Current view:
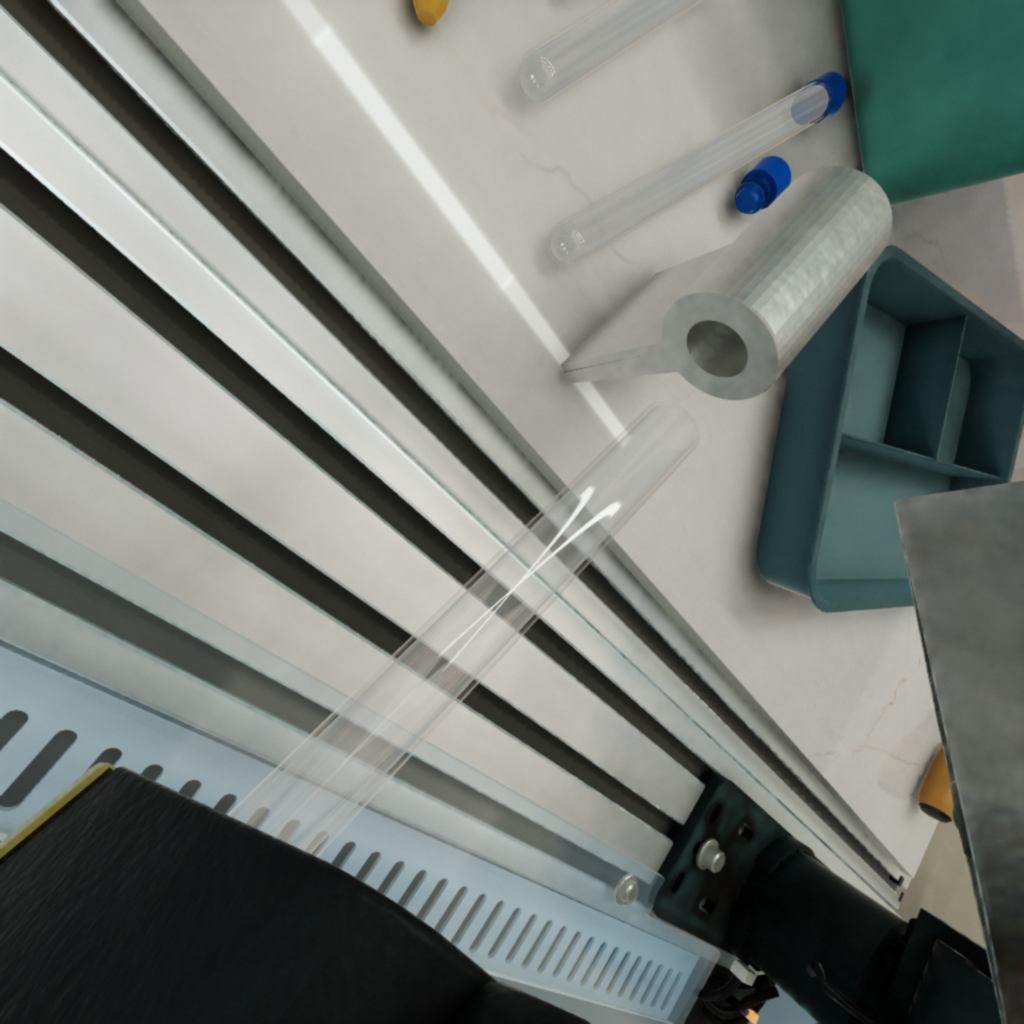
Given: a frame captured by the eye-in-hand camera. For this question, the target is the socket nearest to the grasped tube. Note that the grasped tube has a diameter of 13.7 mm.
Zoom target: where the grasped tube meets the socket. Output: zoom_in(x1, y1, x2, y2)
zoom_in(440, 230, 860, 650)
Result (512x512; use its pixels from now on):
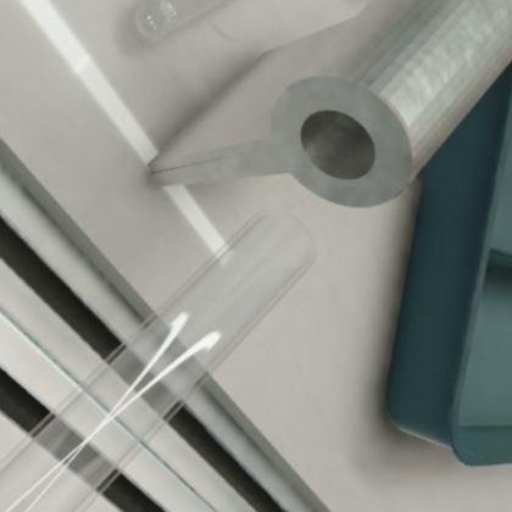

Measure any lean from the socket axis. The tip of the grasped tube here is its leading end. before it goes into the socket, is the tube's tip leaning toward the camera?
no

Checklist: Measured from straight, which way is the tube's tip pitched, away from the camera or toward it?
The tip is pitched 7° away from the camera.

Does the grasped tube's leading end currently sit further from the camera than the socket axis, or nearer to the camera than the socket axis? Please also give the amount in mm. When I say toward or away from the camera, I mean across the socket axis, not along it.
Nearer, 2.1 mm

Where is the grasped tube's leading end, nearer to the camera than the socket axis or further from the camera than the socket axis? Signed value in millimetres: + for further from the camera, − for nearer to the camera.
-2.1
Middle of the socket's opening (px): [336, 146]
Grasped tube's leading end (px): [282, 240]
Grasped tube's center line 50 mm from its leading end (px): [98, 428]
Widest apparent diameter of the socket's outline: 82 px
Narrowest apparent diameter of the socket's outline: 61 px
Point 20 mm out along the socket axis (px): [277, 210]
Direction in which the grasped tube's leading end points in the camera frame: [0.67, -0.62, 0.41]
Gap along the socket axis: 25.8 mm
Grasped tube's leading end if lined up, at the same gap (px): [259, 230]
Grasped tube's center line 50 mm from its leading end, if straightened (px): [100, 445]
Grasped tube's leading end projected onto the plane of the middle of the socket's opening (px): [359, 154]
